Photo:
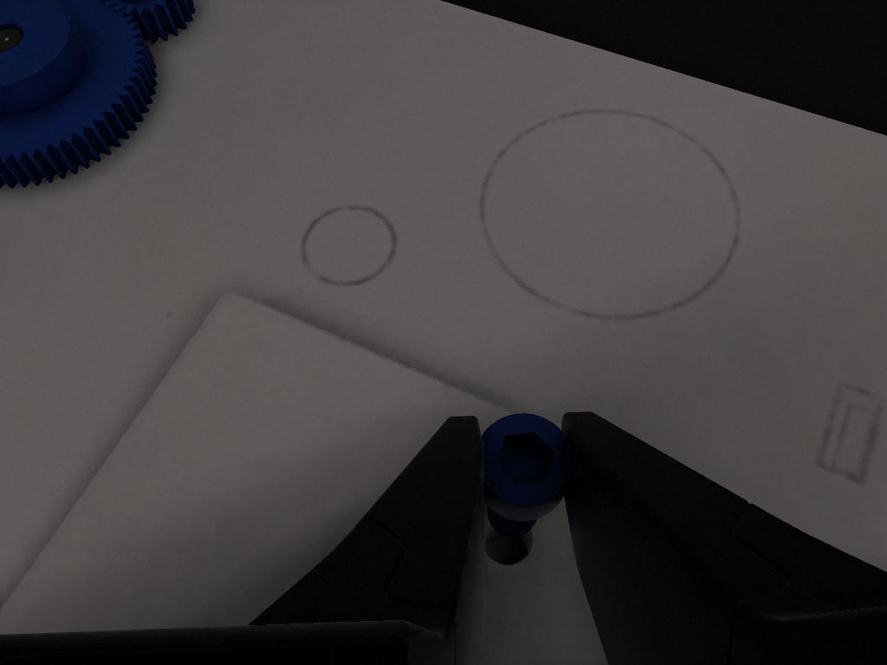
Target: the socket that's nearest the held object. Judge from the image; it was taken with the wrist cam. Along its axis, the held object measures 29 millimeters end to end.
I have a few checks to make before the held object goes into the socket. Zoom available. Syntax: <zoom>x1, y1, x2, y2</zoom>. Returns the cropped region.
<zoom>440, 430, 600, 590</zoom>
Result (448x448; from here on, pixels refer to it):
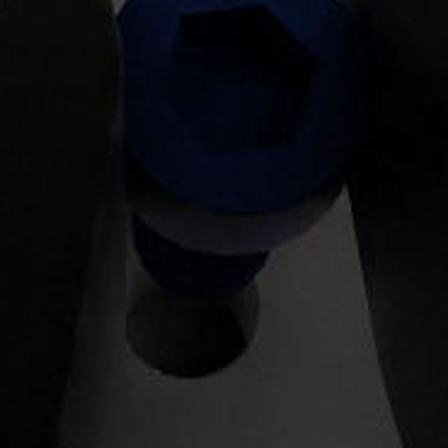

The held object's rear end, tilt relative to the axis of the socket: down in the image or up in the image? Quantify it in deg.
down, 1°

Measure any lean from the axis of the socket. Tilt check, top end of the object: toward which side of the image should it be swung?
Left

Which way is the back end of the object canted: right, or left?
It's canted right.

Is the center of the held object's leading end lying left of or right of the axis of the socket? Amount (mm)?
right, 0.6 mm

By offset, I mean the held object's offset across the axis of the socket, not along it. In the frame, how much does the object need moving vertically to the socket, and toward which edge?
1.5 mm, toward the bottom edge

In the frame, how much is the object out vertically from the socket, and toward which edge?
1.5 mm, toward the top edge
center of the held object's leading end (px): (201, 229)
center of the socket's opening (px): (186, 303)
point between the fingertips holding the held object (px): (197, 54)
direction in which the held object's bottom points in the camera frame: [0.02, 0.46, 0.89]

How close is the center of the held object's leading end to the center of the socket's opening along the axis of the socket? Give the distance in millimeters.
Hard to tell when looking along the axis: roughly 5 to 20 mm. A side view would help.
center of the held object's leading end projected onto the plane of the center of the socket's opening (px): (194, 280)
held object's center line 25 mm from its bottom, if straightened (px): (217, 93)
